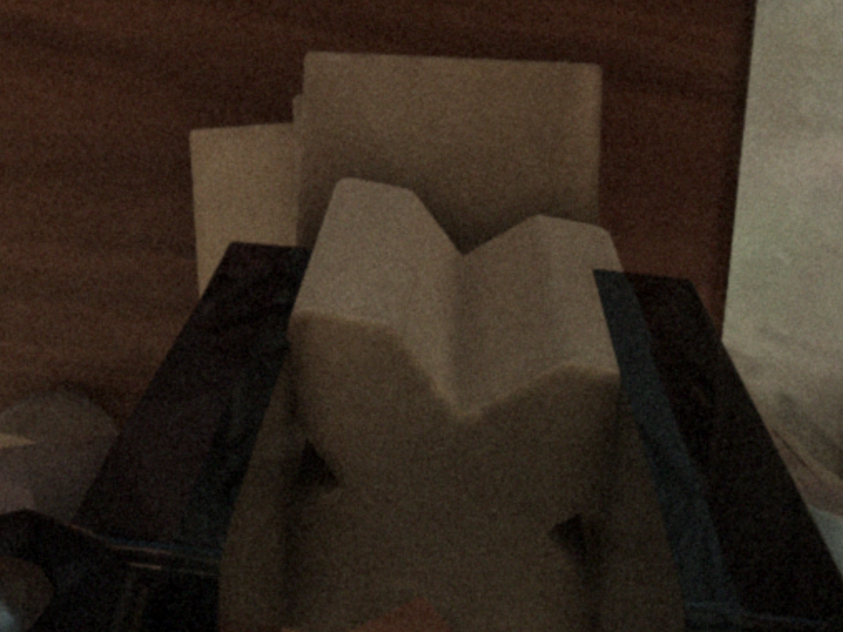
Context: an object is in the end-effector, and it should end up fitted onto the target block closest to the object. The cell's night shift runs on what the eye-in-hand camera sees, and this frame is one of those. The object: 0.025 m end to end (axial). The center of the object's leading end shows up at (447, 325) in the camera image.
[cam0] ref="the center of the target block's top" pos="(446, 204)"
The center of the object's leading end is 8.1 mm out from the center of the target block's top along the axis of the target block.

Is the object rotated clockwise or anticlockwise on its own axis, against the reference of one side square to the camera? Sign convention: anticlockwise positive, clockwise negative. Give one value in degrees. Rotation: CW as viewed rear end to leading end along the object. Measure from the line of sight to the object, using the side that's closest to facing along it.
-9
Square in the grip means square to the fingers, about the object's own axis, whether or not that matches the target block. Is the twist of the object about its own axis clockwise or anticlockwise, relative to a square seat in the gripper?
Clockwise
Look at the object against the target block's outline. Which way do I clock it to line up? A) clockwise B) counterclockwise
B
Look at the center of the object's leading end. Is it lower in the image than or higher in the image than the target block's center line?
Lower
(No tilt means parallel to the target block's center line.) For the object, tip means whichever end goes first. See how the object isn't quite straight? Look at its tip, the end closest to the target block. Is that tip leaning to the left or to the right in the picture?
Right
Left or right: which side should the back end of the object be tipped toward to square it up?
Right
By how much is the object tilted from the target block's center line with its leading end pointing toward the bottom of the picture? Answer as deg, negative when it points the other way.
-17
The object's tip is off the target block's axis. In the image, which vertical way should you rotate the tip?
Down
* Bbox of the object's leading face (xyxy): [296, 173, 613, 470]
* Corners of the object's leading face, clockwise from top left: (337, 173), (613, 227), (552, 470), (296, 415)
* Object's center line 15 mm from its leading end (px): (444, 421)
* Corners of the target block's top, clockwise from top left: (302, 49), (605, 61), (595, 365), (288, 347)
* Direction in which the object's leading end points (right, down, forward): [0.13, -0.24, 0.96]
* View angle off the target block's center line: 5 degrees
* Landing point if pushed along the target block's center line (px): (442, 309)
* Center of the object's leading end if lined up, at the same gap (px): (451, 211)
